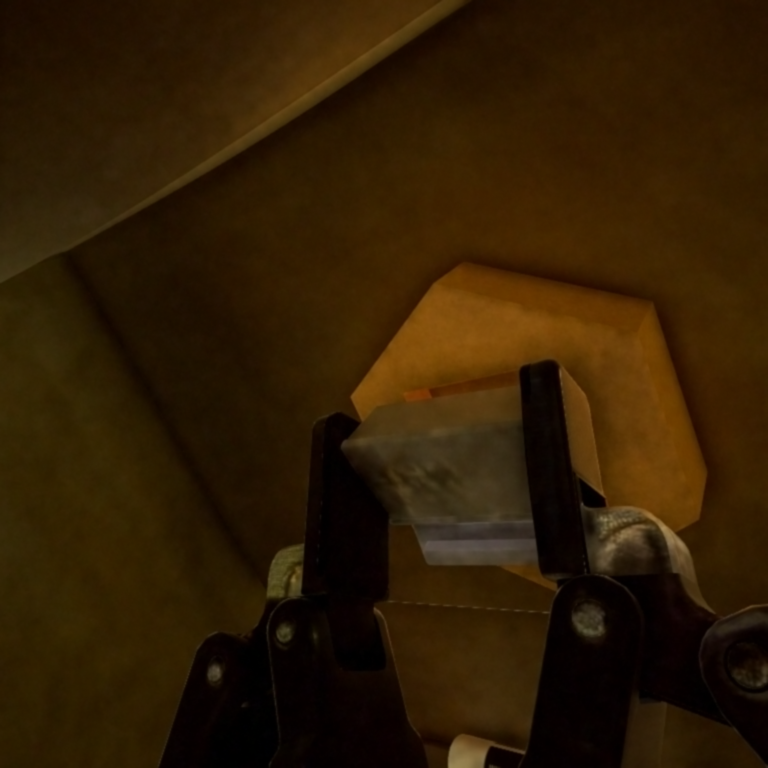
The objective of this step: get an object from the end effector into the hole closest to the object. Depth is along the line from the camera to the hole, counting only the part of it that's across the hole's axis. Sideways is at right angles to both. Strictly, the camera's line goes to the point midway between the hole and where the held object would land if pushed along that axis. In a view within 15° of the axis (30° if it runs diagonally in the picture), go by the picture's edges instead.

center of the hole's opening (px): (502, 451)
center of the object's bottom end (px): (483, 472)
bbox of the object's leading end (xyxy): [374, 378, 598, 546]
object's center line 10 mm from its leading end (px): (472, 497)
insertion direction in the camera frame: [0.50, -0.44, 0.75]
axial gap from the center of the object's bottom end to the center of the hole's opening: 17 mm
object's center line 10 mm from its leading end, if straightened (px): (466, 497)
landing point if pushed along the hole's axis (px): (508, 436)
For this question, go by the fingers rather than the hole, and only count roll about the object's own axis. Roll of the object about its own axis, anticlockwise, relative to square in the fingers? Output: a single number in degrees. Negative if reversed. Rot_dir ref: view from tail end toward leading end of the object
-6
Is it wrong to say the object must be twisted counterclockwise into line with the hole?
No
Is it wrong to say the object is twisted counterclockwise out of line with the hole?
Yes
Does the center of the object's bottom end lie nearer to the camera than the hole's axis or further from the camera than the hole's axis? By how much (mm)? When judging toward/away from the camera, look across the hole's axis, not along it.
nearer, 5 mm
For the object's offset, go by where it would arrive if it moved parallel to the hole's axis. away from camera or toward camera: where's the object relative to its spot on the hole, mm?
toward camera, 5 mm
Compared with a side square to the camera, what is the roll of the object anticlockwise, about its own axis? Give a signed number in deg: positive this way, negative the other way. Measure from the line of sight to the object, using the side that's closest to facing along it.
36
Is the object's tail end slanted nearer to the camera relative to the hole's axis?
yes
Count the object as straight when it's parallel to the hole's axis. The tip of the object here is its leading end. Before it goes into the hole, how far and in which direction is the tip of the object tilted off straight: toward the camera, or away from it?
5° away from the camera
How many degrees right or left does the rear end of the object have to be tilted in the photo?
6° left.
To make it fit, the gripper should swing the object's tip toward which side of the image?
Right
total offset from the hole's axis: 5 mm
